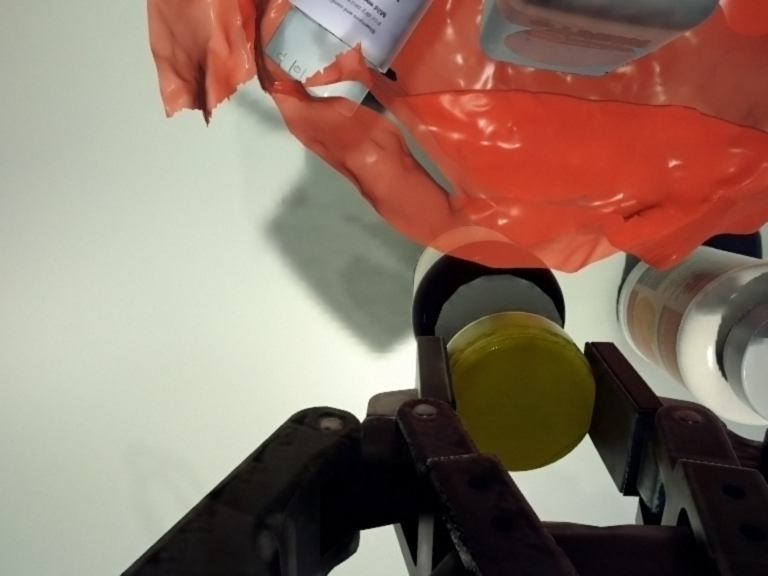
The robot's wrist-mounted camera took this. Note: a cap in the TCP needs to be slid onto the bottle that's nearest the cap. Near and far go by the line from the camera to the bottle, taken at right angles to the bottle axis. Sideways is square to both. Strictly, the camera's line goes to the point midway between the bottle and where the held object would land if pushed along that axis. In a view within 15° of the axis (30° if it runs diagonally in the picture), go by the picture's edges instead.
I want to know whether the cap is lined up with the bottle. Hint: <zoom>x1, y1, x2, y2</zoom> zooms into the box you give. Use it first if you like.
<zoom>350, 210, 650, 510</zoom>
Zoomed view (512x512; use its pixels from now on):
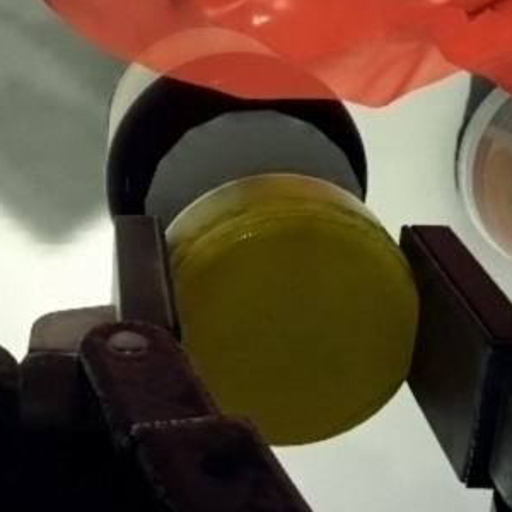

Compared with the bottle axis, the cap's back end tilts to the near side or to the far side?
Far side

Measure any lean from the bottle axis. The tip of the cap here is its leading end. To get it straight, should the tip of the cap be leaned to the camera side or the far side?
Lean it 11° to the far side.

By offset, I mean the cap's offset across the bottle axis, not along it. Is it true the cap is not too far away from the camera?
No

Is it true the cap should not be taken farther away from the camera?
Yes
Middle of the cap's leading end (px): (271, 288)
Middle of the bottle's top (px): (253, 217)
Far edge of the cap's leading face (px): (319, 384)
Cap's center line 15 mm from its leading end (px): (289, 338)
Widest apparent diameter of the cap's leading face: 252 px
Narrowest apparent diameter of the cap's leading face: 218 px
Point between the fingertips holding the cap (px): (273, 277)
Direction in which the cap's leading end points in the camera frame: [0.02, -0.35, 0.94]
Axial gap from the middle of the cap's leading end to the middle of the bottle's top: 8 mm
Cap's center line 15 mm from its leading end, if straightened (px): (286, 320)
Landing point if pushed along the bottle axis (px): (264, 273)
